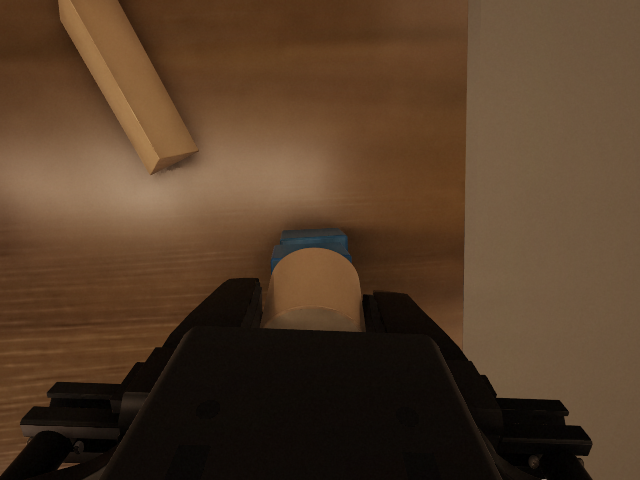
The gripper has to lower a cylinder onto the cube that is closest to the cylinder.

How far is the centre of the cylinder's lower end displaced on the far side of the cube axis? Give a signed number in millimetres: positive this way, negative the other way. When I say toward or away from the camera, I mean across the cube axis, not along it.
-6
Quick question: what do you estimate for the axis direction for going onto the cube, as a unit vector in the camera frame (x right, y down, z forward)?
[-0.08, -0.15, 0.98]
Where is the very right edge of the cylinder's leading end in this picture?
(359,279)
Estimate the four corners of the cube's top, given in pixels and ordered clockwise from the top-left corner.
(269,258), (352,254), (353,330), (273,335)
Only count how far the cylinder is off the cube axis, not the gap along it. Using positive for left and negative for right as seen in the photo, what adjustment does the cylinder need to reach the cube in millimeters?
+2 mm
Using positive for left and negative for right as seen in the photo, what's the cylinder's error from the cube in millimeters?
-2 mm
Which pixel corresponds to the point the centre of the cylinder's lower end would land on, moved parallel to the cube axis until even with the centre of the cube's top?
(313,278)
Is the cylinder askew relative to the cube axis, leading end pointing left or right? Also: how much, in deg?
9 deg right
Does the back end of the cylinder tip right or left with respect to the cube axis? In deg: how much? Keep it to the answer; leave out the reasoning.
9 deg left
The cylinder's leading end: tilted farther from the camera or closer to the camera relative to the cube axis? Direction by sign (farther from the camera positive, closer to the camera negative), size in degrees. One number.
-18
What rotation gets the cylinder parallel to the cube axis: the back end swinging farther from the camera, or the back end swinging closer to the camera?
Closer
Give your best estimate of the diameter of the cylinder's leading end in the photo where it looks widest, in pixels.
89
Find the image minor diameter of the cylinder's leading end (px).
73
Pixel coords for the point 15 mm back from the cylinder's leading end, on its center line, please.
(313,315)
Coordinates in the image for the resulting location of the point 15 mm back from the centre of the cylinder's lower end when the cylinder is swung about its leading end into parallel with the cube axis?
(318,299)
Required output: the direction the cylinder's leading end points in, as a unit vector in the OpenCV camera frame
[0.01, -0.48, 0.88]
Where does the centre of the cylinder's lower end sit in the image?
(314,285)
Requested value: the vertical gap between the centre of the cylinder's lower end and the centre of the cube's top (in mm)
9
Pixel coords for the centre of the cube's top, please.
(312,295)
